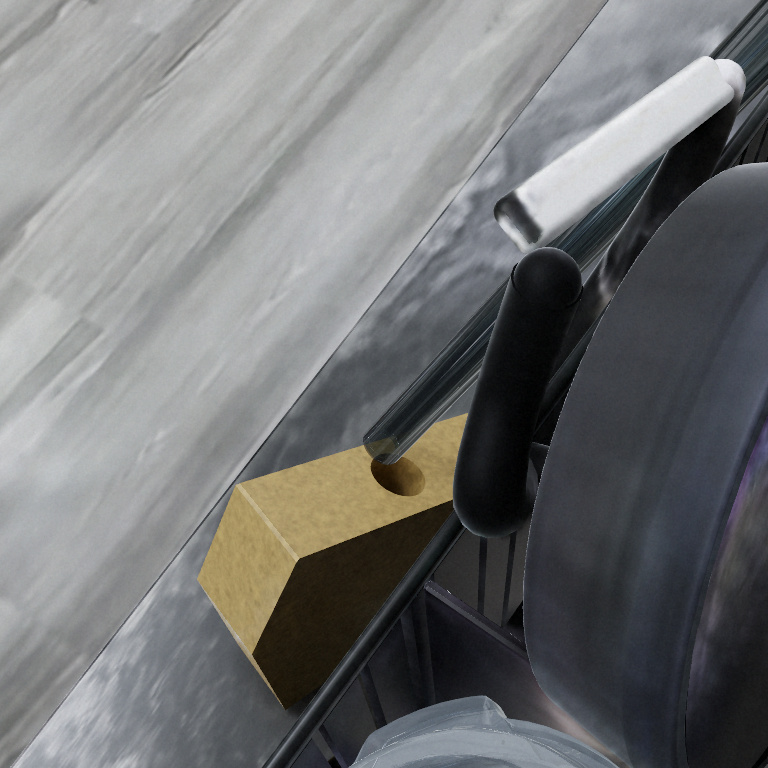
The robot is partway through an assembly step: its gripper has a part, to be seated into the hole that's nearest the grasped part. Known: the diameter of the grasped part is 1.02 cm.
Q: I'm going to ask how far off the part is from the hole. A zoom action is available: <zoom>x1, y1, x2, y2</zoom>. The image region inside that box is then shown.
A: <zoom>290, 320, 500, 530</zoom>
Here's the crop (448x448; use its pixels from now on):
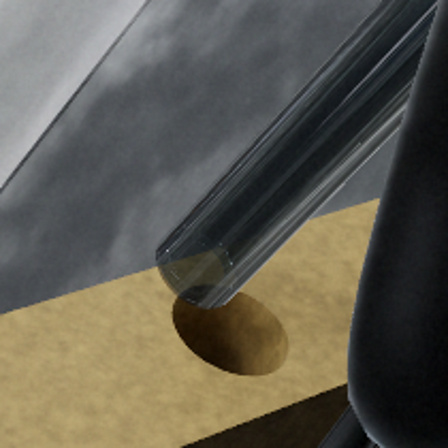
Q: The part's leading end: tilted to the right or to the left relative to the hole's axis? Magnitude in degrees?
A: left, 12°
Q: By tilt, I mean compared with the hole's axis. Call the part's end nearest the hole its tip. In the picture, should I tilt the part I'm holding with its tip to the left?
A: No
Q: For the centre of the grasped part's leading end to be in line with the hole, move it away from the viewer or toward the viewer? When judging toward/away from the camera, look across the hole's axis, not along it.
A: toward
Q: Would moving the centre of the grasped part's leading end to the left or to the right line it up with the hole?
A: right
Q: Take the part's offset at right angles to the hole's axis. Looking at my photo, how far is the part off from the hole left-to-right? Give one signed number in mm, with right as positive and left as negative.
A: -6.5 mm
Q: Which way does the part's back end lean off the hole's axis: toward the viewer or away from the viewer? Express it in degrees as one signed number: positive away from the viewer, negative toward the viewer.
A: -9
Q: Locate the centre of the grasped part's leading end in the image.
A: (196, 268)
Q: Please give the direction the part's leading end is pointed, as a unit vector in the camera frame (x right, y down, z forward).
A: [-0.48, 0.55, 0.68]
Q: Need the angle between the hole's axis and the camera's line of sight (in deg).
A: 51°
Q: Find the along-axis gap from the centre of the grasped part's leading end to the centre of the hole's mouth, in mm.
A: 2.6 mm
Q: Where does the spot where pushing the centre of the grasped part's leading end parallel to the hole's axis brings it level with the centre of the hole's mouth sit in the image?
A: (187, 285)
